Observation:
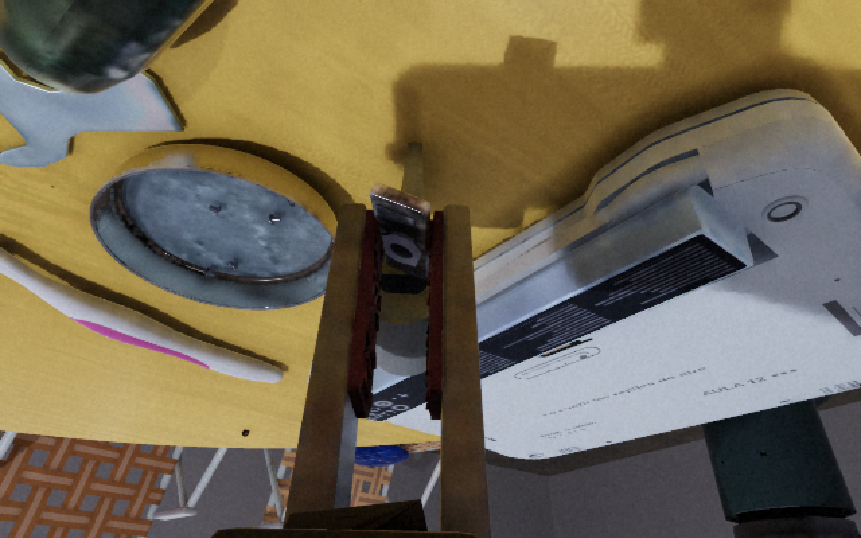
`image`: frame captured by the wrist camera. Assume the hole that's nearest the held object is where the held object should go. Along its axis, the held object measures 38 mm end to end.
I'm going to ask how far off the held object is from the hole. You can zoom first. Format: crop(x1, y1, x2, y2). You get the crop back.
crop(280, 120, 520, 360)
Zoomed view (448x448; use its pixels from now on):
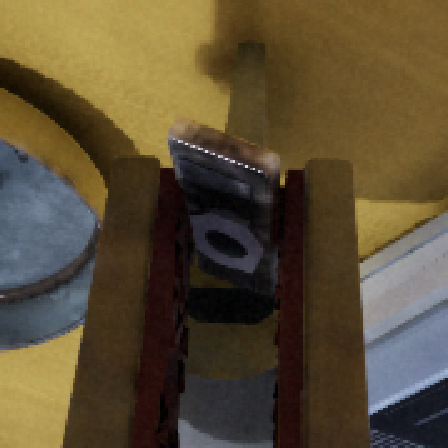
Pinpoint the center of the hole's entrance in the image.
(228, 305)
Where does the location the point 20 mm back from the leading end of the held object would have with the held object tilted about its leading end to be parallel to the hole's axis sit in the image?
(233, 184)
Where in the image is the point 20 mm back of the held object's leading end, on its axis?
(231, 216)
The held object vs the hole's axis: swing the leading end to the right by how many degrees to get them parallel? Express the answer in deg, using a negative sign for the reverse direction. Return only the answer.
-1
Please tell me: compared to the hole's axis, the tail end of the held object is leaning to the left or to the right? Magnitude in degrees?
Left, 1°
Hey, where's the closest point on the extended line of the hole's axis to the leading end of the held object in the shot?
(226, 276)
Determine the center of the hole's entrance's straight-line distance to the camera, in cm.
14.1 cm
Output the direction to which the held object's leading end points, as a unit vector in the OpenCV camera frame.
[0.00, 0.35, 0.94]
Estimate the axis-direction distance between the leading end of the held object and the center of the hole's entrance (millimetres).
7.5 mm
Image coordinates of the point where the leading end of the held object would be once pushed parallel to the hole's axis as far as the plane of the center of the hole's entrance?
(239, 306)
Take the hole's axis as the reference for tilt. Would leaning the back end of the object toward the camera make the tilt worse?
Yes
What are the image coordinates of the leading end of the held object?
(238, 276)
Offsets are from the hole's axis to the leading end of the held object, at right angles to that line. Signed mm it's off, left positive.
-1.6 mm
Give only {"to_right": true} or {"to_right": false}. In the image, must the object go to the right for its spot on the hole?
{"to_right": false}
